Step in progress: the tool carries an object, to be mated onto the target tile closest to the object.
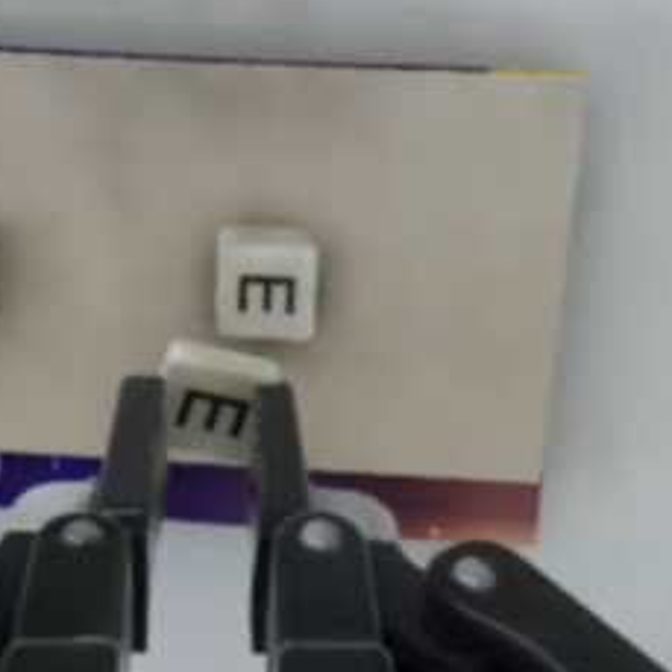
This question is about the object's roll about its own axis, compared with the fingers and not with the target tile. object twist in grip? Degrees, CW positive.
+13°
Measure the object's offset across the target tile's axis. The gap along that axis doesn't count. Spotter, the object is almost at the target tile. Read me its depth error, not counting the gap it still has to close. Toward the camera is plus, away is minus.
-6.8 mm
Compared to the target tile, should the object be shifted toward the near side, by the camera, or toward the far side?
Toward the near side, 6.8 mm.
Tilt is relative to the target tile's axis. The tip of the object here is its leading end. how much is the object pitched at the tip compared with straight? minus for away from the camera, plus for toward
+9°
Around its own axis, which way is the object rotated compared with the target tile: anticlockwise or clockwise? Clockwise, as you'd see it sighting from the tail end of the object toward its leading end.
clockwise
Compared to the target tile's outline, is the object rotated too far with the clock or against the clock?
with
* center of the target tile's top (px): (266,295)
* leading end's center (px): (211,393)
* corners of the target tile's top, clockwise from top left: (218,246), (317,251), (313,342), (216,337)
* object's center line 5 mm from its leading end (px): (210,413)
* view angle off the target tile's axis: 25°
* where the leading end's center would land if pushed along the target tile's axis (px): (224,320)
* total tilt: 11°
